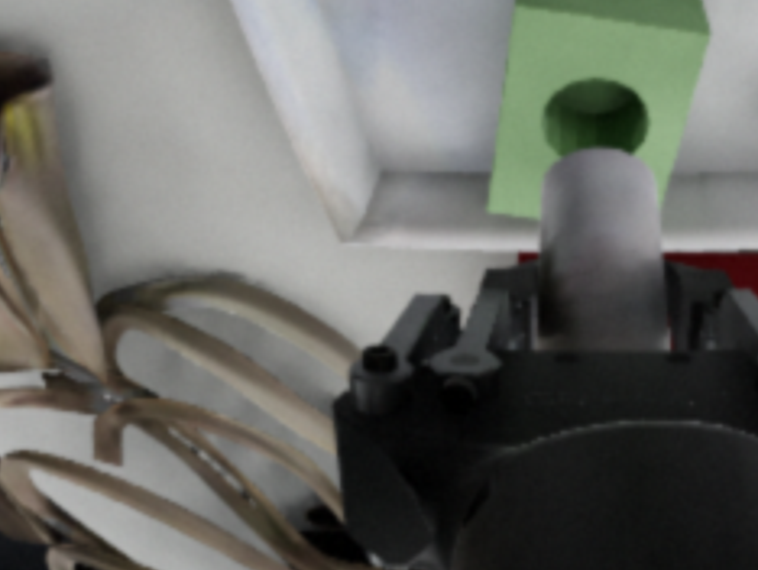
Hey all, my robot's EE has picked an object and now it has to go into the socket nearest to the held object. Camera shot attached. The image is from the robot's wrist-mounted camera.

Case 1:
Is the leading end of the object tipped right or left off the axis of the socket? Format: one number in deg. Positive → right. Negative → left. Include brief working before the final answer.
Leading end at (598, 181)
50 mm back along its center line: (601, 318)
If it were straight, that would be at (600, 300)
The difference has a component of 1.1 px right
At about 3.71 px/mm, that's 1.1 / 3.71 = 0.3 mm
Its back end leans asin(0.3 / 50) = 0° that way
Final answer: 0
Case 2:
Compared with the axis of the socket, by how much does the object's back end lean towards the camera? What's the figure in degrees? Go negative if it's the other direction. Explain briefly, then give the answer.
If it were straight, the object would be seen about 40° from end-on
It's seen about 49° from end-on
Its back end leans 49 - 40 = 9° farther from the camera, so its leading end points closer to the camera
Final answer: -9
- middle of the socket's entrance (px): (595, 124)
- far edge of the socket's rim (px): (596, 166)
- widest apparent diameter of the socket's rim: 109 px
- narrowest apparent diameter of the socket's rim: 88 px
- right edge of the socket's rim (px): (650, 123)
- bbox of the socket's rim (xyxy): [540, 77, 650, 166]
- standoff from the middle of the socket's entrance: 34.8 mm
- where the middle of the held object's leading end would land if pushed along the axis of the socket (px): (597, 118)
